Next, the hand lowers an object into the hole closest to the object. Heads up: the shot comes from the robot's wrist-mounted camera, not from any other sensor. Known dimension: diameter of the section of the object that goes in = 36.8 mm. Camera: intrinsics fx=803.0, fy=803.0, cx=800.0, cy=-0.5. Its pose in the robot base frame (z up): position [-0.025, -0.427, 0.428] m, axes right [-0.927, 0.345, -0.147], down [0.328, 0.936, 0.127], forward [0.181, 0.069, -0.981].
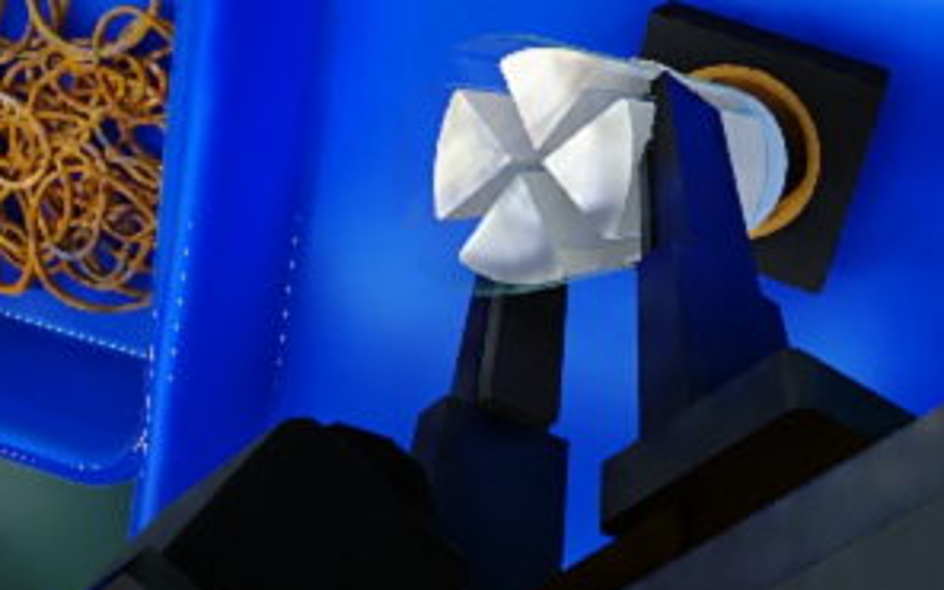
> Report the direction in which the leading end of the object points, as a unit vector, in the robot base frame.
[-0.15, 0.38, -0.91]
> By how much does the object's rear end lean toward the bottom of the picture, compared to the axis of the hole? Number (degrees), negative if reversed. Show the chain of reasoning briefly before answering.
Leading end at (722, 163)
50 mm back along its center line: (592, 161)
If it were straight, that would be at (656, 250)
The difference has a component of 76.5 px toward the top of the picture
At about 5.08 px/mm, that's 76.5 / 5.08 = 15.1 mm
Its rear end leans asin(15.1 / 50) = 18° that way, so its leading end points toward the bottom of the picture
Answer: -18
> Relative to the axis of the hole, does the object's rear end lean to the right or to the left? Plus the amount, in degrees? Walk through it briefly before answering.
Leading end at (722, 163)
50 mm back along its center line: (592, 161)
If it were straight, that would be at (656, 250)
The difference has a component of 70.2 px to the left
At about 5.08 px/mm, that's 70.2 / 5.08 = 13.8 mm
Its rear end leans asin(13.8 / 50) = 16° that way, so its leading end points to the right
Answer: left, 16°
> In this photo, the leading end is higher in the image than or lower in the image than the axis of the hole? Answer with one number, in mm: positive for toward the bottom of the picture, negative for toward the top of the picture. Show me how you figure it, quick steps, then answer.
Leading end at (722, 163), hole at (730, 153)
Gap along the axis ≈ 7.7 mm
Pushed straight in, it lands at (729, 153)
Its miss has a component of 0.0 px toward the top of the picture
Scale that way ≈ 3.77 px/mm
Offset = 0.0 / 3.77 = 0.0 mm
Answer: 0.0
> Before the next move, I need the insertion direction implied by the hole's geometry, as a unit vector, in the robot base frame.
[0.00, 0.00, -1.00]
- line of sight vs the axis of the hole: 22°
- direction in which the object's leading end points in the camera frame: [0.41, 0.19, 0.89]
